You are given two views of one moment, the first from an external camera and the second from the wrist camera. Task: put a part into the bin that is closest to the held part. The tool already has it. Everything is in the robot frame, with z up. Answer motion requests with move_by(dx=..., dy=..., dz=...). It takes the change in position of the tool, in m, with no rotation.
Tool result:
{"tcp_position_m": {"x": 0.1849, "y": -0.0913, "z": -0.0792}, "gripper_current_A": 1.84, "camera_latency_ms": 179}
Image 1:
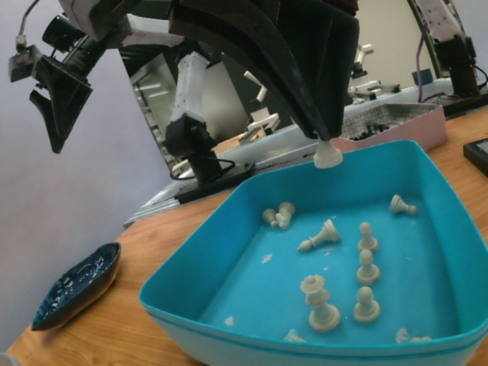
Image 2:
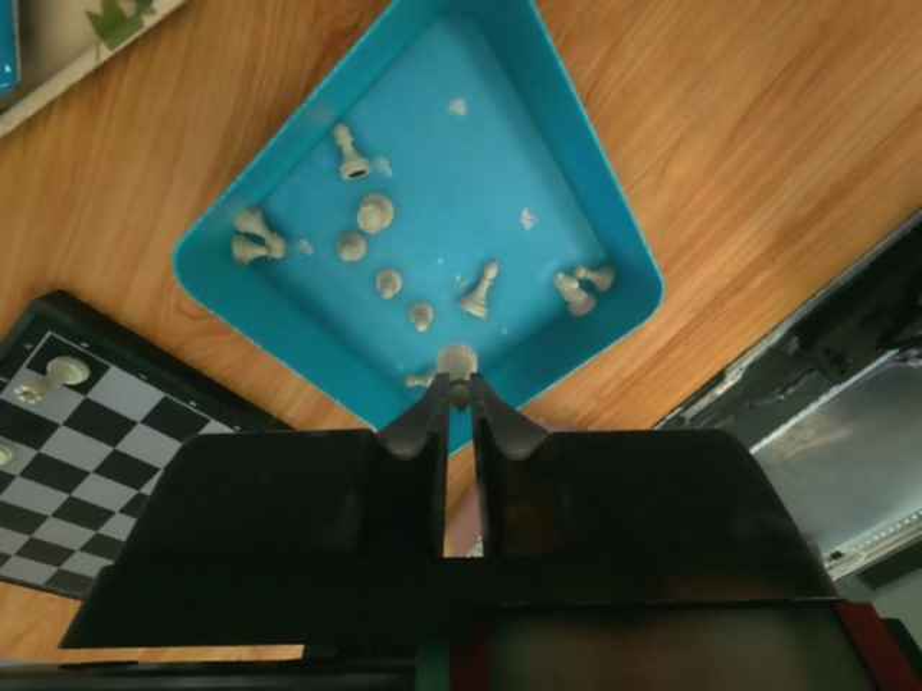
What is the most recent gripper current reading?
1.84 A
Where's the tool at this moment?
{"x": 0.1849, "y": -0.0913, "z": -0.0792}
